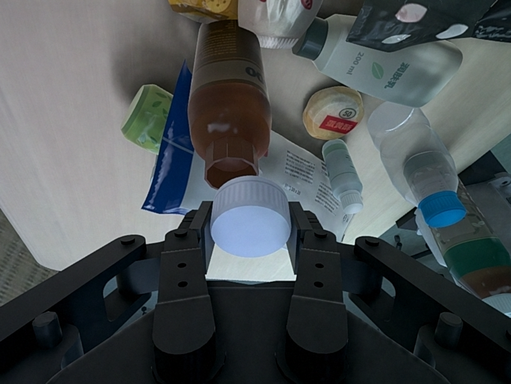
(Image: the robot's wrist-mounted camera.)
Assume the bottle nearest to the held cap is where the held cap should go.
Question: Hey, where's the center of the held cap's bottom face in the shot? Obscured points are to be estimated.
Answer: [250, 203]
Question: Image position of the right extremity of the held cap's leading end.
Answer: [287, 203]
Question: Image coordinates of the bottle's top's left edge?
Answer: [204, 177]
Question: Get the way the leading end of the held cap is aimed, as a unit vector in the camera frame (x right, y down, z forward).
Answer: [-0.01, -0.66, 0.75]
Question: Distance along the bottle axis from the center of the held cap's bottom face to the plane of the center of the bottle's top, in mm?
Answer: 26.9 mm
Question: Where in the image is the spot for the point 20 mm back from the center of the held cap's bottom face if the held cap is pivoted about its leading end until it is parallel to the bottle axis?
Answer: [252, 237]
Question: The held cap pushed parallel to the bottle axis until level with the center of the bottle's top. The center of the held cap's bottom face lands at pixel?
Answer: [248, 165]
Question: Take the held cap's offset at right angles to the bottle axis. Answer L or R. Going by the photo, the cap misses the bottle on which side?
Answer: R
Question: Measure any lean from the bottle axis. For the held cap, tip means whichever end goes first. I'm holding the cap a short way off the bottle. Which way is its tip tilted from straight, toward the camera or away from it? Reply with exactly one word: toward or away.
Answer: away
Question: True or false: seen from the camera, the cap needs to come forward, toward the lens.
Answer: False
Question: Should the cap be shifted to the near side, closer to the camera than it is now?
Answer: No
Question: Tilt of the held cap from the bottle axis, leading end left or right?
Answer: Right
